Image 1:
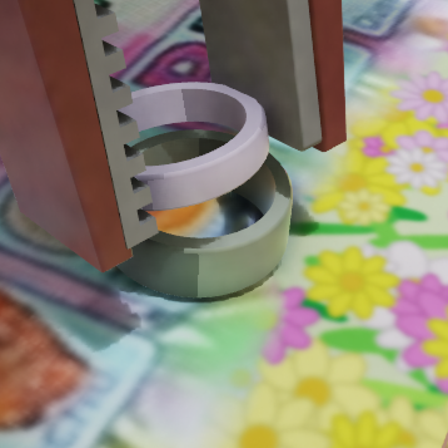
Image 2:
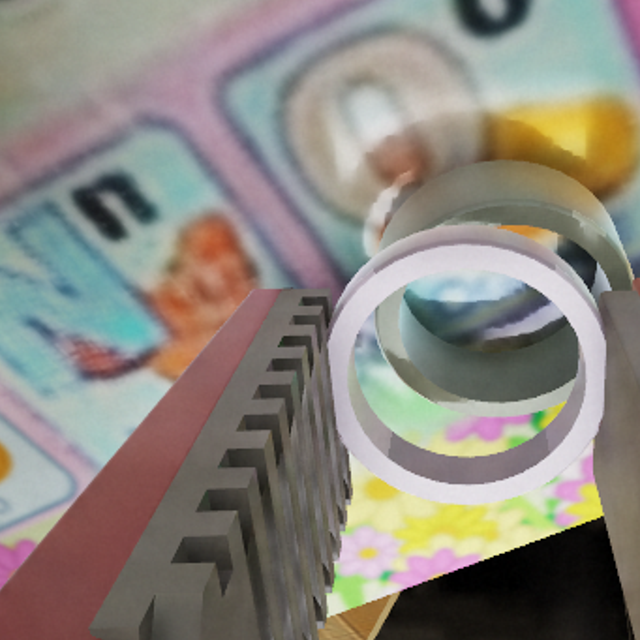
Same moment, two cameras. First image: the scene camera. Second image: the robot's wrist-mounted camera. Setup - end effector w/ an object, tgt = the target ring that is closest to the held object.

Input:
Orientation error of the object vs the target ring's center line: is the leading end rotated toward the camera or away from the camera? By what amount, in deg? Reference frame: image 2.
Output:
away, 14.0°

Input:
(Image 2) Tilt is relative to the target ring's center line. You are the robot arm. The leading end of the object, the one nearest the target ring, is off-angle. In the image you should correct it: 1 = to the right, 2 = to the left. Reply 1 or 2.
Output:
2

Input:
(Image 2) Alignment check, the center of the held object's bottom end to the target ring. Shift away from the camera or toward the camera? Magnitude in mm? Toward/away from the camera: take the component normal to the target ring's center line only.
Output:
away, 1 mm
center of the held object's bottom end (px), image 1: [173, 159]
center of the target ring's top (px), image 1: [199, 185]
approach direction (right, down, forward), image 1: [-0.13, 0.81, 0.58]
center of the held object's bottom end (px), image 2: [467, 359]
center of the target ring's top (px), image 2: [506, 321]
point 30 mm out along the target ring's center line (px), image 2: [551, 585]
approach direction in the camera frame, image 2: [-0.08, -0.63, 0.77]
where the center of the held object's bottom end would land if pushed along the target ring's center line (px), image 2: [463, 320]
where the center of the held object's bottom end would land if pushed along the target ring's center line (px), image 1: [172, 195]
